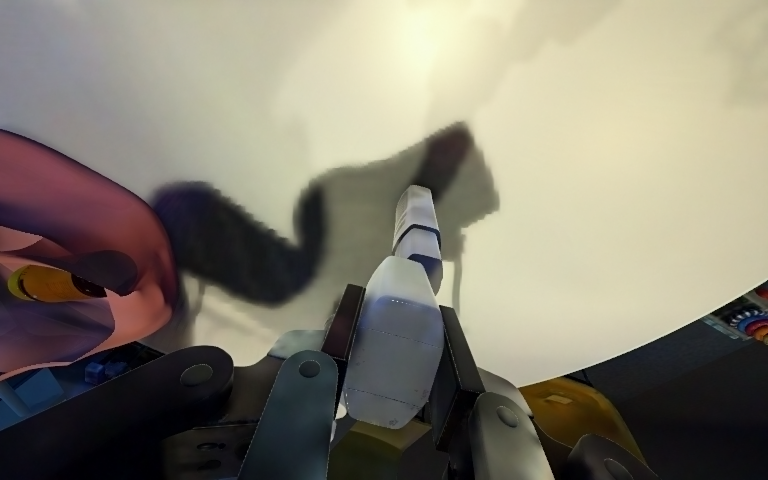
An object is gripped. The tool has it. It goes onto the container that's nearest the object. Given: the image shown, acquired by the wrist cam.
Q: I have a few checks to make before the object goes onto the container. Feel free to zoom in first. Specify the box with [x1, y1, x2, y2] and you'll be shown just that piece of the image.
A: [280, 180, 520, 420]
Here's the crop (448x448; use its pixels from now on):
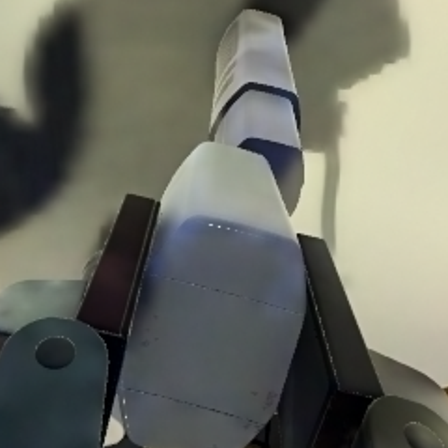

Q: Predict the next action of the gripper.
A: Swing the object's back end 2° left and 19° away from the camera, pivoting on its leading end. Shift the object 11.3 mm right and 3.0 mm away from the camera. Then guide it straight on.
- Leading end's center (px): (211, 228)
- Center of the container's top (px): (254, 197)
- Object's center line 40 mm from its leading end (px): (209, 333)
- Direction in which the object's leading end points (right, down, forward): [0.05, -0.21, 0.98]
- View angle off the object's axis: 26°
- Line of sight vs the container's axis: 41°
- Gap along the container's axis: 15.9 mm
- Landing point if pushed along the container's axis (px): (215, 188)
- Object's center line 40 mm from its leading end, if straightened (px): (200, 386)
